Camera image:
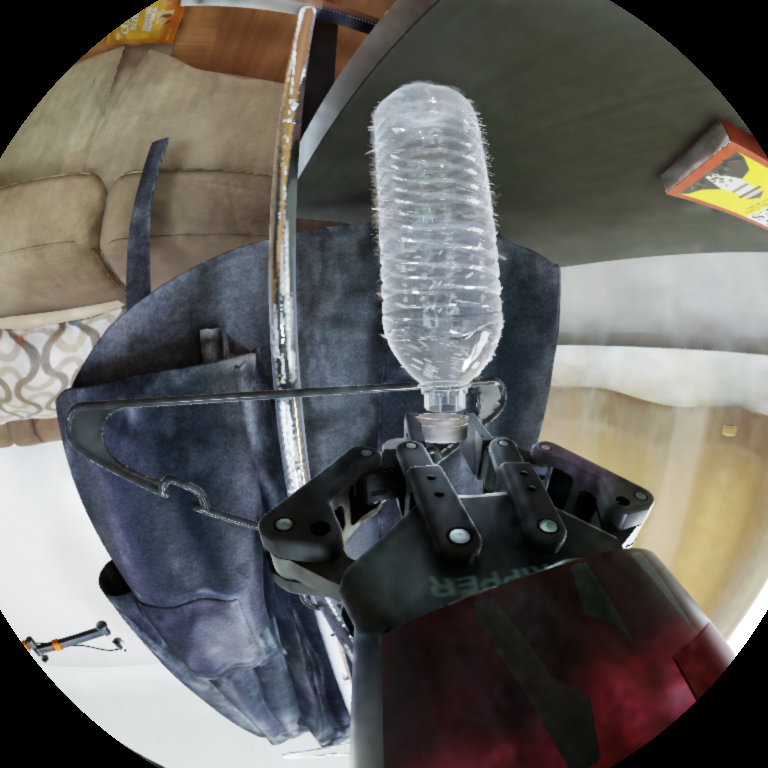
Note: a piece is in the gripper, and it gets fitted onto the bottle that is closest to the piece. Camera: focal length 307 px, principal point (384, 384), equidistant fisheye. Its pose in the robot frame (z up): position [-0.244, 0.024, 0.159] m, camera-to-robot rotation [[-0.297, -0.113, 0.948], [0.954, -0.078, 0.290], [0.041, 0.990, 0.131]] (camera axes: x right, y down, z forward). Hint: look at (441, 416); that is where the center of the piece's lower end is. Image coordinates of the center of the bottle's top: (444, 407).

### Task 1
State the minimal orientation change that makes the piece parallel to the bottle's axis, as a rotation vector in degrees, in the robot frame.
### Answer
[-4, 5, 0]
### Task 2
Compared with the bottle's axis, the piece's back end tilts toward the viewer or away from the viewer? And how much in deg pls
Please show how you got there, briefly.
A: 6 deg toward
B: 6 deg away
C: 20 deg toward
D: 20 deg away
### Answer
Leading end at (441, 416)
10 mm back along its center line: (441, 434)
If it were straight, that would be at (441, 434)
The difference has a component of 0.6 px toward the viewer
At about 0.55 px/mm, that's 0.6 / 0.55 = 1.1 mm
Its back end leans asin(1.1 / 10) = 6° that way, so its leading end points away from the viewer
Final answer: A
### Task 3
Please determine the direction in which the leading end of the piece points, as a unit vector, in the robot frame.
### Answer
[0.08, 0.07, -0.99]
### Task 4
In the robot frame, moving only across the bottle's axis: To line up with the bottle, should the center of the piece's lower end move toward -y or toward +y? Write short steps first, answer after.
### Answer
Move to the right ≈ 1.5 mm, along [-0.47, 0.88, 0.00]
Move away from the viewer ≈ 8.5 mm, along [0.88, 0.47, 0.00]
y: 1.5 × 0.88 + 8.5 × 0.47 = 5.3 mm
Final answer: +y
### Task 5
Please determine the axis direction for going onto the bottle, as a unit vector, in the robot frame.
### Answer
[0.00, 0.00, -1.00]
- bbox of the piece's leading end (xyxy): [415, 412, 468, 420]
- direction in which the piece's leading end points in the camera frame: [0.00, -1.00, -0.03]
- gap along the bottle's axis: 2.6 mm
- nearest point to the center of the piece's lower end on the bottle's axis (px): (444, 412)
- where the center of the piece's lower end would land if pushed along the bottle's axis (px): (441, 411)
